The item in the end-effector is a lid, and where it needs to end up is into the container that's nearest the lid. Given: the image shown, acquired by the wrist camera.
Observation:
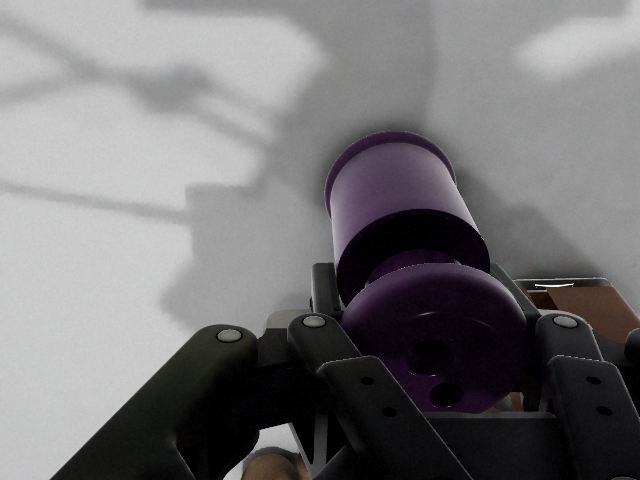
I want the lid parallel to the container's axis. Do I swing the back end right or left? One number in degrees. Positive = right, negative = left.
+1
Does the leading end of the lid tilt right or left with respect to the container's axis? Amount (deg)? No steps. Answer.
Right, 1°
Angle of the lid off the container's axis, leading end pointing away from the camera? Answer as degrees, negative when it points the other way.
-1
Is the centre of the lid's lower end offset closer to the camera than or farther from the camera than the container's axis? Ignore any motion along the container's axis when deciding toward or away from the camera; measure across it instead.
Farther
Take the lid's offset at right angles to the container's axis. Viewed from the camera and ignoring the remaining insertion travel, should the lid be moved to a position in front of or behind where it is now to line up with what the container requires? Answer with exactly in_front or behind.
in_front
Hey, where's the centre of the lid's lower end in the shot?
[416, 293]
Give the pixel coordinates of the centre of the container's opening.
[413, 276]
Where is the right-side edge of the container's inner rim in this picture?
[484, 258]
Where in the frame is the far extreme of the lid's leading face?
[427, 331]
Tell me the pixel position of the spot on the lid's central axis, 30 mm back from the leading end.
[437, 374]
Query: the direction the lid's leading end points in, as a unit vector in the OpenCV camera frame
[-0.02, -0.53, 0.84]
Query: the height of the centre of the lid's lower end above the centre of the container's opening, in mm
4.3 mm
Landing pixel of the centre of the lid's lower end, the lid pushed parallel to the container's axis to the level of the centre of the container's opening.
[414, 284]
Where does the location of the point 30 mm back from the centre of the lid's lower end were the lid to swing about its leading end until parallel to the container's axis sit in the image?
[438, 372]
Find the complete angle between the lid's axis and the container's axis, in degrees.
1°
